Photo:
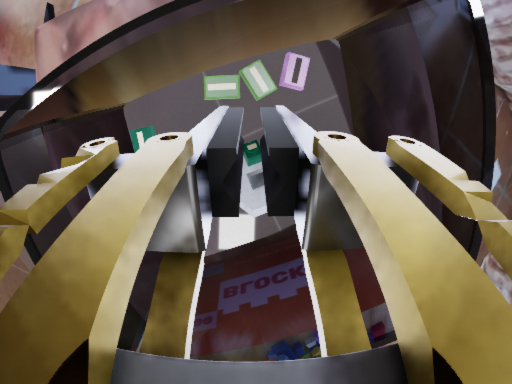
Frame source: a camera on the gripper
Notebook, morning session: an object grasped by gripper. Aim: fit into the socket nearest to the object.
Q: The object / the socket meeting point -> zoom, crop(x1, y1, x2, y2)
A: crop(200, 110, 300, 210)
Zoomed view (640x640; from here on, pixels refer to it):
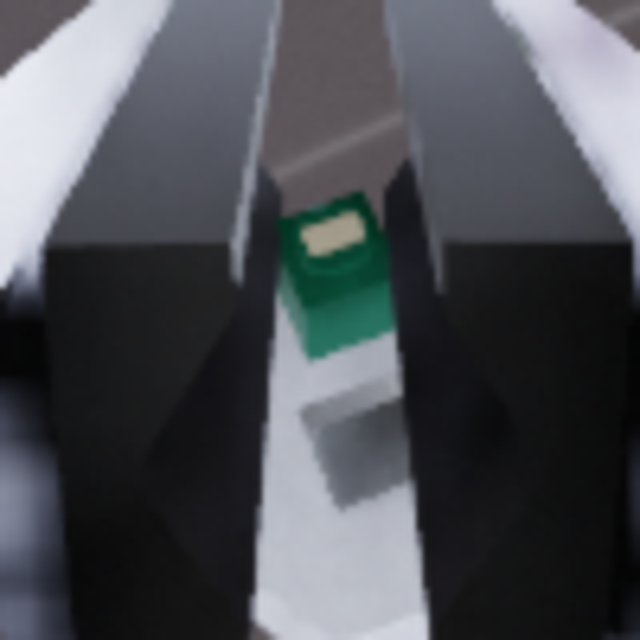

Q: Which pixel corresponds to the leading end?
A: [335, 304]

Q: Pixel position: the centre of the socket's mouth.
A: [370, 438]

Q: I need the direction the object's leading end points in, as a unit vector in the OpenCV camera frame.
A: [0.00, 0.31, 0.95]

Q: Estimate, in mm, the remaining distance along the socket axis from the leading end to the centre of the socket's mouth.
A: 27.7 mm

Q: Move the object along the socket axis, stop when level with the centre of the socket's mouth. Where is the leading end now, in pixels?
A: [344, 425]

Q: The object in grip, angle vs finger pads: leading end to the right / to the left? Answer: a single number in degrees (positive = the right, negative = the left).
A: 1

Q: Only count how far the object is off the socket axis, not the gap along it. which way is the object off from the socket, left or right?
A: left

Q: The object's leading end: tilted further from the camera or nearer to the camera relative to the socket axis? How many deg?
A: 1 deg nearer

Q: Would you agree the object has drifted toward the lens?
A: No

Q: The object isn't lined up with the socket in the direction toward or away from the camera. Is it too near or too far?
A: Too far
